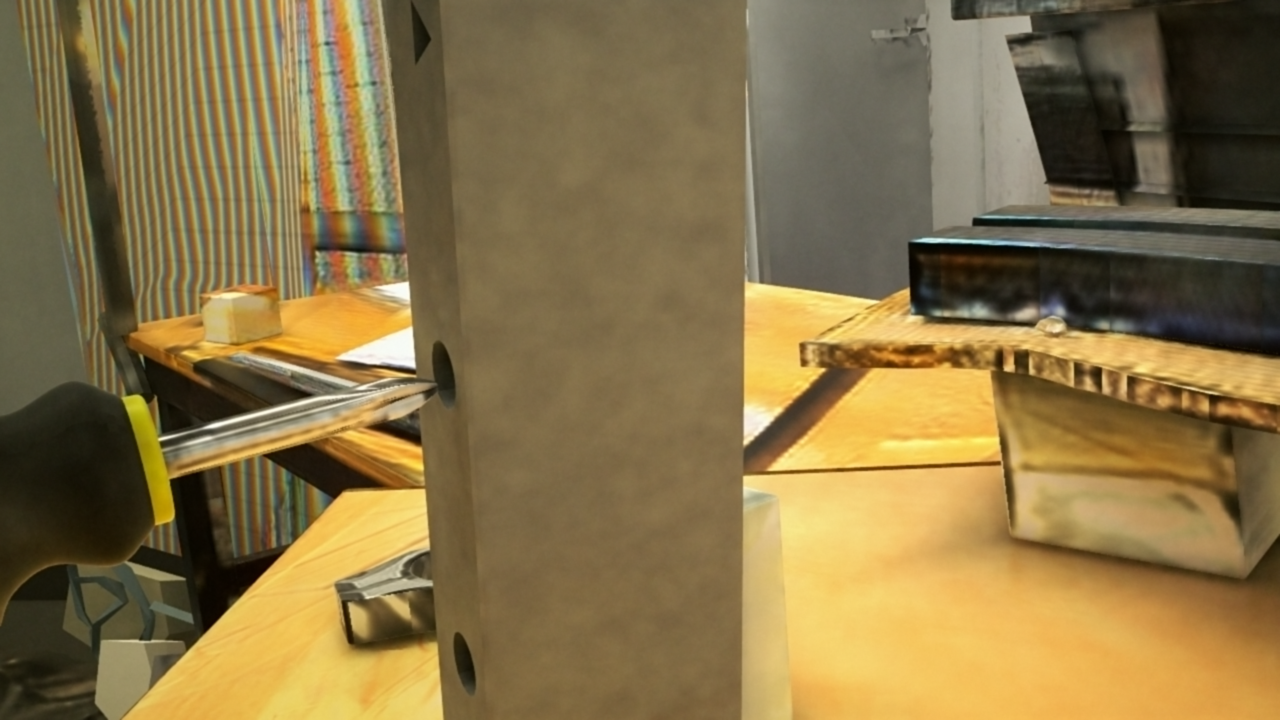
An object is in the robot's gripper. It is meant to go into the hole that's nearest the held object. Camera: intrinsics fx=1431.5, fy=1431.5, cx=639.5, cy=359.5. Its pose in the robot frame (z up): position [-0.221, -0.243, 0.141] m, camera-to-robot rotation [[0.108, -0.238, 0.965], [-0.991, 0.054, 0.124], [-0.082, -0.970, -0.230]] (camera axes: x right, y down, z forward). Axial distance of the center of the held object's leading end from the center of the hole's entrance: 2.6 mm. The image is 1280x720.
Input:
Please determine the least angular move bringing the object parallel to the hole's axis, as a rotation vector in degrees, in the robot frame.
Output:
[3, 2, 0]

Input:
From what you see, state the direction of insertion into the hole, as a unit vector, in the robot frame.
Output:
[0.53, -0.85, 0.00]

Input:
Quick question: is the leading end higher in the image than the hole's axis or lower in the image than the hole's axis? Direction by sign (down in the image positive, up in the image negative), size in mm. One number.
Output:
1

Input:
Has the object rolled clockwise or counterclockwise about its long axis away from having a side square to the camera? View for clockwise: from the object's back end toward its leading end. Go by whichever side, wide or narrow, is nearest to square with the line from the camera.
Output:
Clockwise

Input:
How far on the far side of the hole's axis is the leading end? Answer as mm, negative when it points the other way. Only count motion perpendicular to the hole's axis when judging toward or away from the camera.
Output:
-4

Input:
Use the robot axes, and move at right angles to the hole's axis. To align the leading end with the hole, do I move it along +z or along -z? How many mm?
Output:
0 mm

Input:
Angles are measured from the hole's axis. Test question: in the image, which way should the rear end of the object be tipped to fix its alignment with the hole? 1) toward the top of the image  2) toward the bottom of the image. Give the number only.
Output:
1

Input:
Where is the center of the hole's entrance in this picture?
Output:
[443, 375]

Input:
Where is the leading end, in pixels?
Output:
[436, 386]

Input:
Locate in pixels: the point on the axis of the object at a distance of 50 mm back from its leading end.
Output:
[52, 486]

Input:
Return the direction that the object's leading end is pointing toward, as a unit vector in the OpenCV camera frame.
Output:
[0.89, -0.24, 0.39]

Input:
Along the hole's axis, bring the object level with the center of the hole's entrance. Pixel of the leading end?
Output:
[454, 382]
